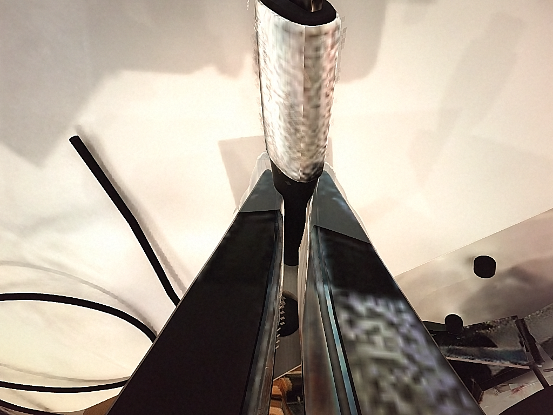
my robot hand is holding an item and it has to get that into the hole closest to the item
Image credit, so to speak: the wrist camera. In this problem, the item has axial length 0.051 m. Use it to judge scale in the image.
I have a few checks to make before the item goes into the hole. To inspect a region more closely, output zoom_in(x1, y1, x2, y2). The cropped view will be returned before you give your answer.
zoom_in(210, 120, 450, 360)
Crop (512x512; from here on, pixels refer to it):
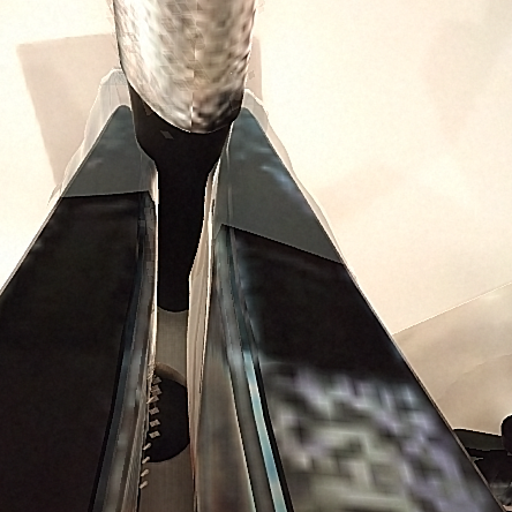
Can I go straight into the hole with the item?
Not yet. Tilt the item's back end 5° left and 17° down in the image, pivoting on its leading end. Move the item 4.3 mm left and 8.0 mm down in the image. Then guide it straight in.
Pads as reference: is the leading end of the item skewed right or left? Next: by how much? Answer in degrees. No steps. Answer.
2° right
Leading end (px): [175, 292]
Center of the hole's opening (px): [150, 410]
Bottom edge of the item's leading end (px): [175, 314]
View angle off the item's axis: 32°
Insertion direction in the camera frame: [0.12, 0.38, 0.92]
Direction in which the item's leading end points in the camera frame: [0.03, 0.64, 0.77]
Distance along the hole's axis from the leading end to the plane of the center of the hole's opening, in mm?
Hard to tell from nearly end-on: roughly 17 to 28 mm. A side view would help.
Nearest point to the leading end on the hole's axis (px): [125, 386]
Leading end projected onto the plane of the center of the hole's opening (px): [188, 335]
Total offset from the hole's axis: 9.1 mm
